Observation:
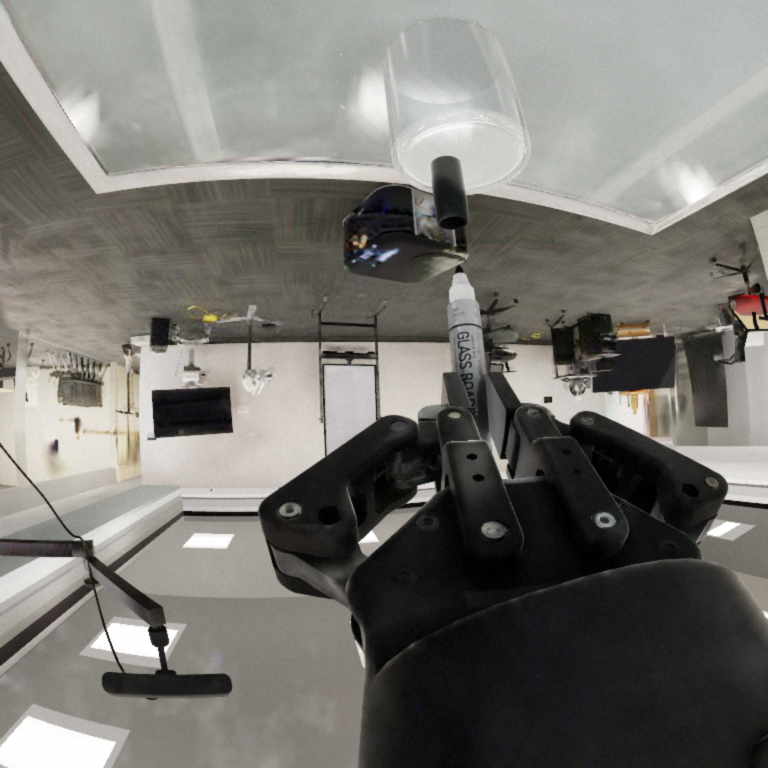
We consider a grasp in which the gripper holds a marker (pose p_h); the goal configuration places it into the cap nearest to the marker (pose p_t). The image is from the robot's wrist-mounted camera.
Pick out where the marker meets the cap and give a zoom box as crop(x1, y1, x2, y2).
crop(370, 170, 520, 320)
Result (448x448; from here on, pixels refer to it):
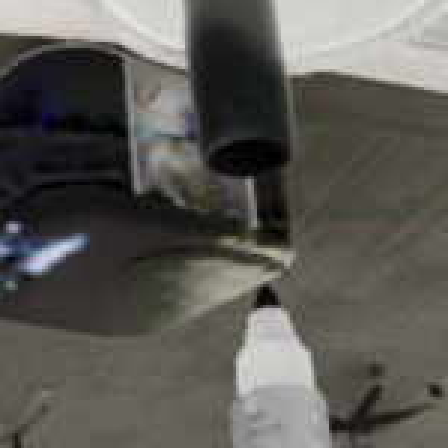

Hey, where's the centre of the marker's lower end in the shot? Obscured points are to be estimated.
(264, 286)

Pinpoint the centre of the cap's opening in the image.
(248, 158)

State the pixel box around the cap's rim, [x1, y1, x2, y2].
[208, 138, 287, 176]

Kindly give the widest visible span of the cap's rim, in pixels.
79

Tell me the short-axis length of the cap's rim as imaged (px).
36

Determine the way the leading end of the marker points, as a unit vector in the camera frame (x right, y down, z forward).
[-0.01, -0.95, 0.31]

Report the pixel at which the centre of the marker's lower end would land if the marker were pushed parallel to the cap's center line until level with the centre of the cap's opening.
(253, 183)

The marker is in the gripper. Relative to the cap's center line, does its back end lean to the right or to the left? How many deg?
0.8° right

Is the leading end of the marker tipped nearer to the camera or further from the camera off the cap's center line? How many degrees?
12.5° further

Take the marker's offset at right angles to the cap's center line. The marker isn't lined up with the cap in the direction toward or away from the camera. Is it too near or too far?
Too far

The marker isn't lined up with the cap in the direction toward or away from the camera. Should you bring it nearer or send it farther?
Nearer

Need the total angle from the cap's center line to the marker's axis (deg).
12.6
